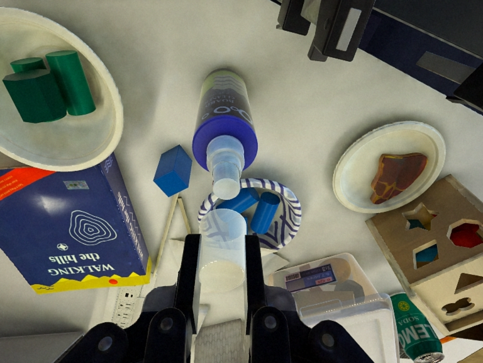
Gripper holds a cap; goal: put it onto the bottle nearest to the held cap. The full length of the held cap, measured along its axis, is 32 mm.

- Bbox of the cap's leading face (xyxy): [199, 208, 246, 242]
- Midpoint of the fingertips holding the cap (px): [222, 246]
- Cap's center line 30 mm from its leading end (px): [221, 273]
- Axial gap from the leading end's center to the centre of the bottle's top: 33 mm
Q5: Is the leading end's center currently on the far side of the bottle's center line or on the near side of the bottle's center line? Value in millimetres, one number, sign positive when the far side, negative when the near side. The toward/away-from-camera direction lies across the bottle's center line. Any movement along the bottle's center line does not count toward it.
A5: -2
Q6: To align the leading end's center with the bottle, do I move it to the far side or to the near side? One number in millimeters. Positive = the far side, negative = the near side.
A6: +2
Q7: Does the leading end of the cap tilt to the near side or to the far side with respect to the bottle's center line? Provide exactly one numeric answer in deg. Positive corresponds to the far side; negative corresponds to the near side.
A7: +2
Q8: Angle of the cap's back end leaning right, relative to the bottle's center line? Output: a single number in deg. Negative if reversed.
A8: -1
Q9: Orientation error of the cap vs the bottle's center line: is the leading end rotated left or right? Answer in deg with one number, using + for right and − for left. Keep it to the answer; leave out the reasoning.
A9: +1
